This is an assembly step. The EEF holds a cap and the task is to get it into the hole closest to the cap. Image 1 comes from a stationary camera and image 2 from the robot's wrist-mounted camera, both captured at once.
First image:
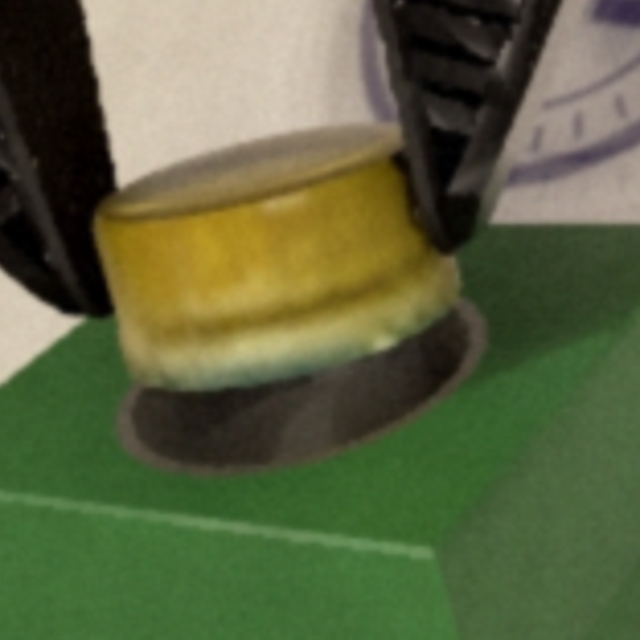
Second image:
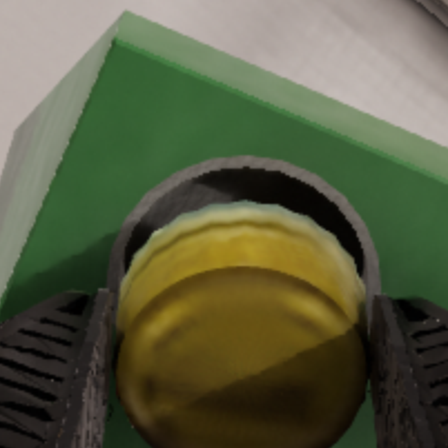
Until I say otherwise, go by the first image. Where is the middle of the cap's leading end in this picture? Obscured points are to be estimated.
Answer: [293, 325]
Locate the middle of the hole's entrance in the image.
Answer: [298, 371]
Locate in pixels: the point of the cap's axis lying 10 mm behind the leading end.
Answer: [264, 211]
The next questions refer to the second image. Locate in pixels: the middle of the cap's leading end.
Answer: [242, 312]
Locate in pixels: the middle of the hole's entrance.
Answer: [243, 287]
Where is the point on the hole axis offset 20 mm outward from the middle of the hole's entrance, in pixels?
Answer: [243, 354]
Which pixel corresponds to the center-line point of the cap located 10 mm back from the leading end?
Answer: [242, 358]
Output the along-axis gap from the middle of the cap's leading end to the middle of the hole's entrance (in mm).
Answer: 3 mm
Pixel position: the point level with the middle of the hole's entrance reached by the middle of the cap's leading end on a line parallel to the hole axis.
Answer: [242, 301]
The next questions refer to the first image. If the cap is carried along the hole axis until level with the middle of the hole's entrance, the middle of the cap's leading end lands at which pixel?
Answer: [304, 361]
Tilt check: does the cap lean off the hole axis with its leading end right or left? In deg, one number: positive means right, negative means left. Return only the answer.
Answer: -3
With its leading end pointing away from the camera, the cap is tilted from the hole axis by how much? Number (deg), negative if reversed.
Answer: -8
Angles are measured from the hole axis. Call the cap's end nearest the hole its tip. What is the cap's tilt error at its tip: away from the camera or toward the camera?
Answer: The tip is off by 8° toward the camera.
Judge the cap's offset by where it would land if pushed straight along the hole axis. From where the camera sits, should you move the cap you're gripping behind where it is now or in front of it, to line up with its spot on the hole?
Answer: In front
